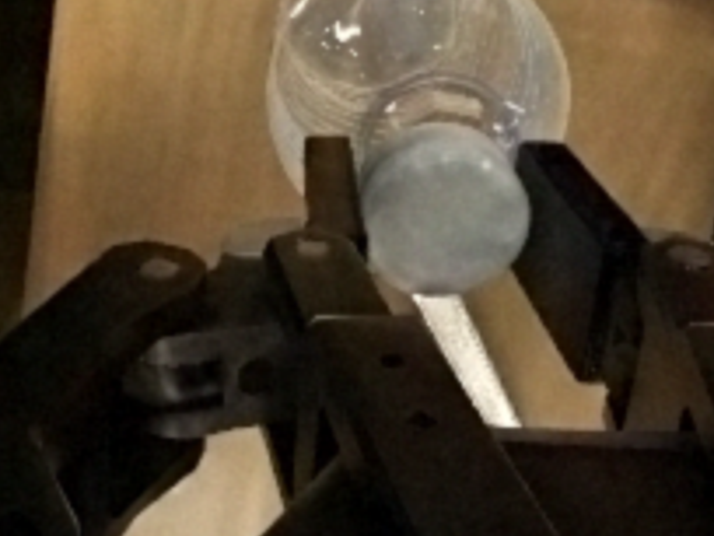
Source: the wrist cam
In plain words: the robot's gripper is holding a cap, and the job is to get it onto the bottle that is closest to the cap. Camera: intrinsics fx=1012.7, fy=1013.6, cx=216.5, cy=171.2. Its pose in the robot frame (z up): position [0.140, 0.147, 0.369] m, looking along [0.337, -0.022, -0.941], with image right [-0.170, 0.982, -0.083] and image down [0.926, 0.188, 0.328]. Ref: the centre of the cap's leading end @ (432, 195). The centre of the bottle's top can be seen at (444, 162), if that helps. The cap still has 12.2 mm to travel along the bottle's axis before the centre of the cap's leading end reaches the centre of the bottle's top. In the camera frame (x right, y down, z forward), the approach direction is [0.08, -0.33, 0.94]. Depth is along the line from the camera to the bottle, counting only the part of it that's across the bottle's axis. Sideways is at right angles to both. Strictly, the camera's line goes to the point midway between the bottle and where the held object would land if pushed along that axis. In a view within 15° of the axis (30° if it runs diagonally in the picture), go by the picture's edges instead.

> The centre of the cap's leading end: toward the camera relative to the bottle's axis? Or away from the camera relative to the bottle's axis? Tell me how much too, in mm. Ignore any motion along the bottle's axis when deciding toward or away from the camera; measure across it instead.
away, 0.2 mm
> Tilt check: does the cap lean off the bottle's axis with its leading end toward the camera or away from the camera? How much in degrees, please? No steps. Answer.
toward, 11.5 deg
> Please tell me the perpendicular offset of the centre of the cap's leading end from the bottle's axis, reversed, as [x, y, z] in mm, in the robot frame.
[-2.3, 3.1, 0.0]
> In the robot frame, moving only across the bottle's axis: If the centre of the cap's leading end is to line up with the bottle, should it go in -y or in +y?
+y
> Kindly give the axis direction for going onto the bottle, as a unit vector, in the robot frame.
[0.00, 0.00, -1.00]
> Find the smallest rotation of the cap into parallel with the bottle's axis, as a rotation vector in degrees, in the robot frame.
[6, -10, 0]
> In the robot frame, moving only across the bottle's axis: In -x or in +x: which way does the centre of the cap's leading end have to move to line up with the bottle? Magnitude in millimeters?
-x, 2.3 mm
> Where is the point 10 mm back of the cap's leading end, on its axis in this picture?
(443, 229)
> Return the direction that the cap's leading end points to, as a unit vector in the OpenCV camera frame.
[0.02, -0.50, 0.87]
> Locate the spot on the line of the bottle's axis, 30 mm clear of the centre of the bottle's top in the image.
(471, 228)
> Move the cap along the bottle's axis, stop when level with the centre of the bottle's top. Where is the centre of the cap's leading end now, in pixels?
(423, 171)
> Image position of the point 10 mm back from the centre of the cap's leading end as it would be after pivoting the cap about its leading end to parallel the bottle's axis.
(439, 218)
